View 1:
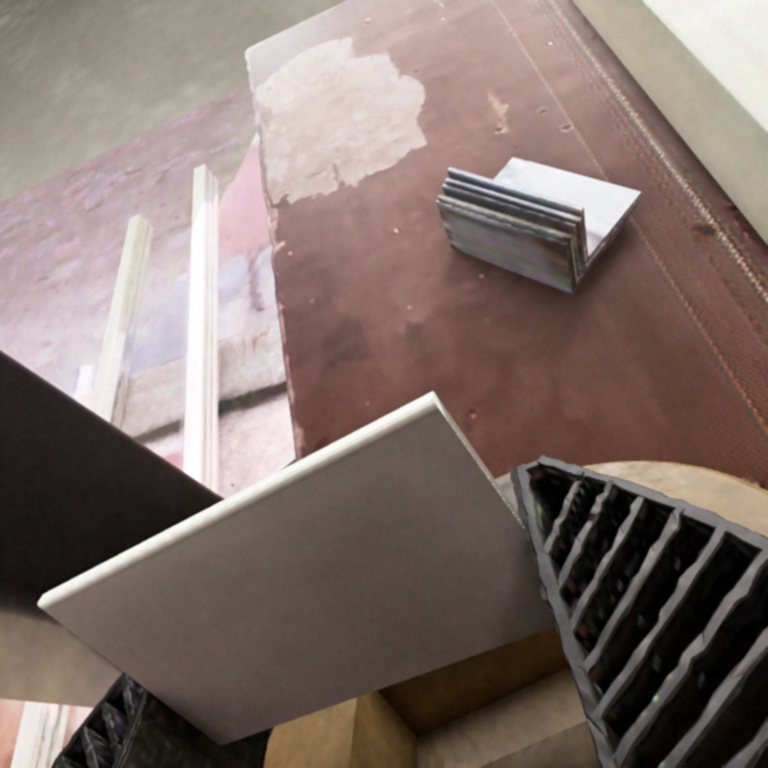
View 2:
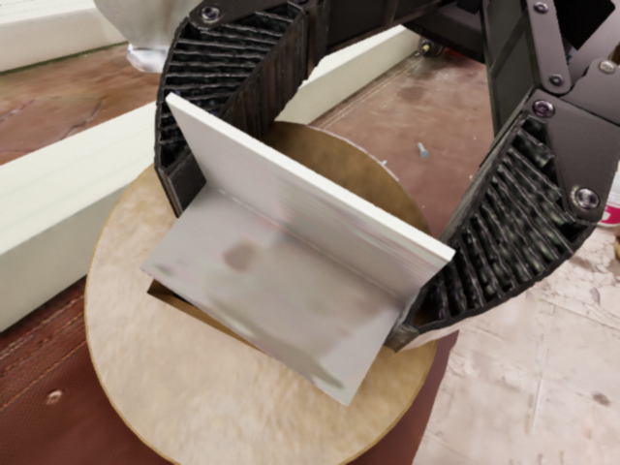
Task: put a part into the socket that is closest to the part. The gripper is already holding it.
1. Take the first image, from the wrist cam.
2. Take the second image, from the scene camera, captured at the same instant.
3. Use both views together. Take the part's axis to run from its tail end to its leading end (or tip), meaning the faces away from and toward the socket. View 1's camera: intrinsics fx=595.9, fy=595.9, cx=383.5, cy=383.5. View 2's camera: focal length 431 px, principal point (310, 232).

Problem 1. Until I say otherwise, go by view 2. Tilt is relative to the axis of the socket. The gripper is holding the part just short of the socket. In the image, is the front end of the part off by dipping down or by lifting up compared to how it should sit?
down

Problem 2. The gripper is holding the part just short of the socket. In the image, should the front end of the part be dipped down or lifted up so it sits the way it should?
up

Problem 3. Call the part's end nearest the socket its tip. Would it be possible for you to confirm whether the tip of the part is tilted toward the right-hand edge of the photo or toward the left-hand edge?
It is tilted toward the left-hand edge.

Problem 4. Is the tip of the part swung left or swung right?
It's swung left.

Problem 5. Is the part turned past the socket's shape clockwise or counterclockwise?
clockwise

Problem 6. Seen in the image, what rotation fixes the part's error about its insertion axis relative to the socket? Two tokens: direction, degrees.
anticlockwise 6.1

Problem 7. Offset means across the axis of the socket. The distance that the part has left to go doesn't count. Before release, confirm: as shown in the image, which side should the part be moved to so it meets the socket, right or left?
Left

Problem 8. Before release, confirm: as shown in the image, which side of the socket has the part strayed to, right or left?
Right

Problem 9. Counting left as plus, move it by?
7.6 mm
